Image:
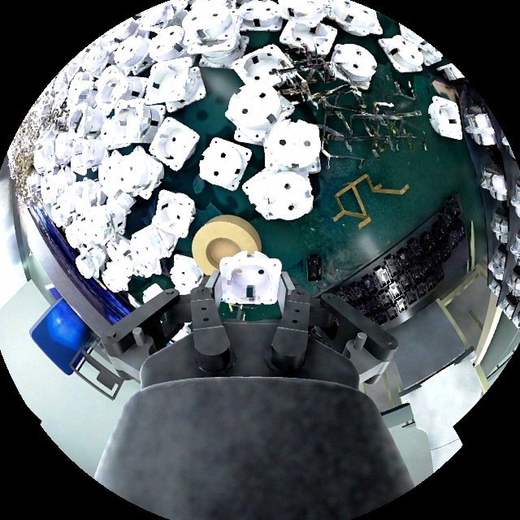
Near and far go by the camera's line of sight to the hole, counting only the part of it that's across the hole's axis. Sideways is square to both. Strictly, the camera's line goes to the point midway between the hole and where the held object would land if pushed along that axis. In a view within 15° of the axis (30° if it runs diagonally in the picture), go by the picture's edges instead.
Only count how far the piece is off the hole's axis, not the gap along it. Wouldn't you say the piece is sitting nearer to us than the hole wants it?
Yes
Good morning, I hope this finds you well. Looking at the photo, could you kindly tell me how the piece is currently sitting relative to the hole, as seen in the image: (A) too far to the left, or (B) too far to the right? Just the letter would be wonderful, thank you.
B
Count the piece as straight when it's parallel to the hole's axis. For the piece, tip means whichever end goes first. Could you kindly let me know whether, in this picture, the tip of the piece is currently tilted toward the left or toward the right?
The tip is tilted toward the left.
